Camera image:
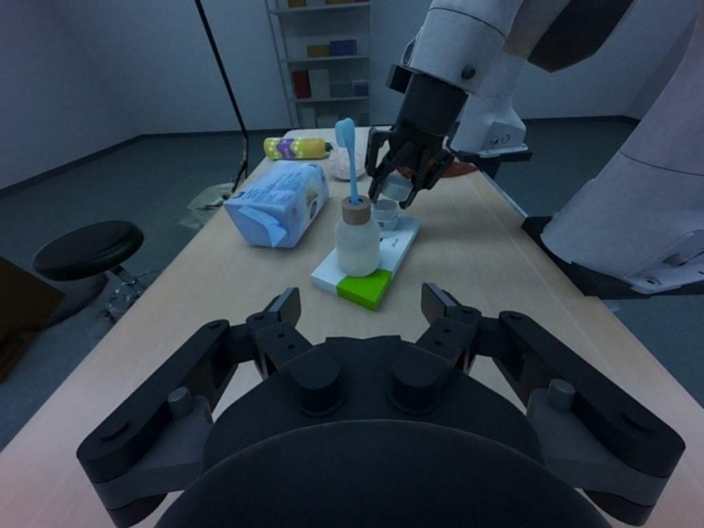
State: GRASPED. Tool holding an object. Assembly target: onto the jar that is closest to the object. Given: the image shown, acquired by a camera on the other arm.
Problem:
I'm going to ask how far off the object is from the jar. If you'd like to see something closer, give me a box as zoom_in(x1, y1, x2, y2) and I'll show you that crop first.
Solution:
zoom_in(340, 150, 440, 250)
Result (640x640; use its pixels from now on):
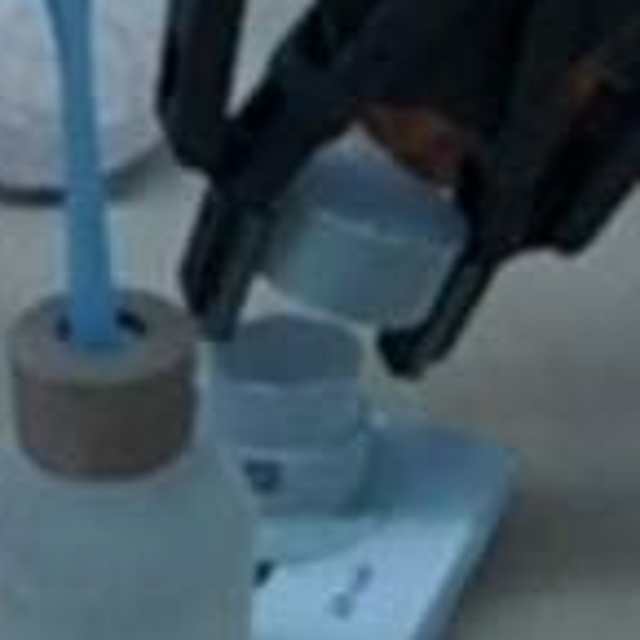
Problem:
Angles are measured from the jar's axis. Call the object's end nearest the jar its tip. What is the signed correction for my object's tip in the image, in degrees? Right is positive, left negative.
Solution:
18°
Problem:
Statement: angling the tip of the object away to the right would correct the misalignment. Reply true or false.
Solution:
true
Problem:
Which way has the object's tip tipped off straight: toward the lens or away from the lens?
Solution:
Toward the lens, by 4°.
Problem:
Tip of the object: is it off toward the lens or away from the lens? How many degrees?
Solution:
Toward the lens, 4°
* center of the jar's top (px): [283, 350]
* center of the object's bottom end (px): [334, 273]
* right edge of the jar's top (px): [364, 353]
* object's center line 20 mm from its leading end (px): [366, 202]
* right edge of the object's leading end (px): [427, 307]
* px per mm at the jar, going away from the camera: 1.9
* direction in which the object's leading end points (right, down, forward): [-0.28, 0.68, 0.67]
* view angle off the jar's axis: 60°
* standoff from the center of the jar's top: 22.6 mm
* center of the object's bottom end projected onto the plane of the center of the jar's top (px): [327, 349]
